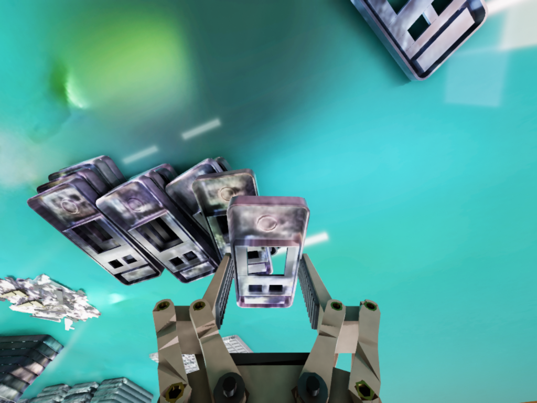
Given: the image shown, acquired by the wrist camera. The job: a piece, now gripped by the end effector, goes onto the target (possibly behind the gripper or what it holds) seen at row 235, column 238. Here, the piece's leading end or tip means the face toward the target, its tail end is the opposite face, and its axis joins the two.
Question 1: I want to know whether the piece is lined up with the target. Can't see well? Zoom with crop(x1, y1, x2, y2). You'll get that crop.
crop(150, 110, 400, 360)
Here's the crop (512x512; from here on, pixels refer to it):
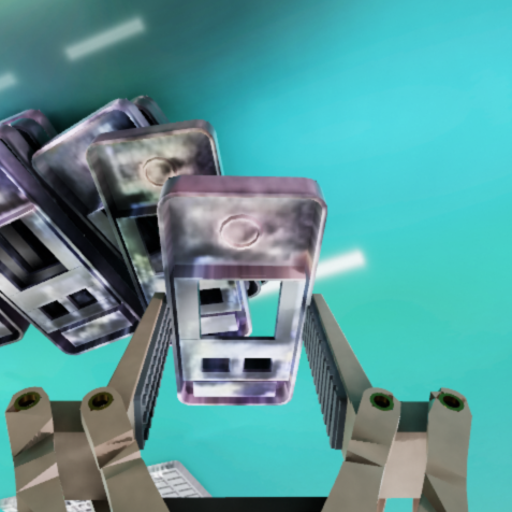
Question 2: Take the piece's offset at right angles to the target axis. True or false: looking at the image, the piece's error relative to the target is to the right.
True
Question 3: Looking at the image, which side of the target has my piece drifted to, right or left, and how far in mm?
Right, 28 mm
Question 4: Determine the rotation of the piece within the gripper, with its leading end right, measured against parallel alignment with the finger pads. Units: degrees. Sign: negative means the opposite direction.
-0.1
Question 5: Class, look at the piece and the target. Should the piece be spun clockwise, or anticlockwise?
anticlockwise
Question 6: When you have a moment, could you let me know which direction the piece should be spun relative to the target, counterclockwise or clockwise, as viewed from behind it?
Counterclockwise
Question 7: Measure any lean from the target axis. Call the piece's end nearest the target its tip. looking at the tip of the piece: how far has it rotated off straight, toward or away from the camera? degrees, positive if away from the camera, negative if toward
-4.1°
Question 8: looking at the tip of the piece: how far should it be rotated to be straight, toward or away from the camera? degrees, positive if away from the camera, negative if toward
+4.1°
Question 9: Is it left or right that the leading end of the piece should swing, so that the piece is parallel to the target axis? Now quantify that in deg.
right, 0.9 degrees
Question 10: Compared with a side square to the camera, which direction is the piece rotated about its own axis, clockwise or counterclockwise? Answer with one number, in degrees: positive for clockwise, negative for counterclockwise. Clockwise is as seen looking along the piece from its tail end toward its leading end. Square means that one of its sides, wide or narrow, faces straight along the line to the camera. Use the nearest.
1.8
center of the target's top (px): (180, 256)
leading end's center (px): (238, 299)
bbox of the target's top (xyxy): [78, 124, 254, 349]
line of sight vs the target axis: 40.8 degrees
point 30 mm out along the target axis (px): (171, 302)
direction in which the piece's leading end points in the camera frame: [-0.02, -0.57, 0.82]
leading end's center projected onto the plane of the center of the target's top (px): (238, 256)
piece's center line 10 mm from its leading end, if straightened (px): (238, 318)
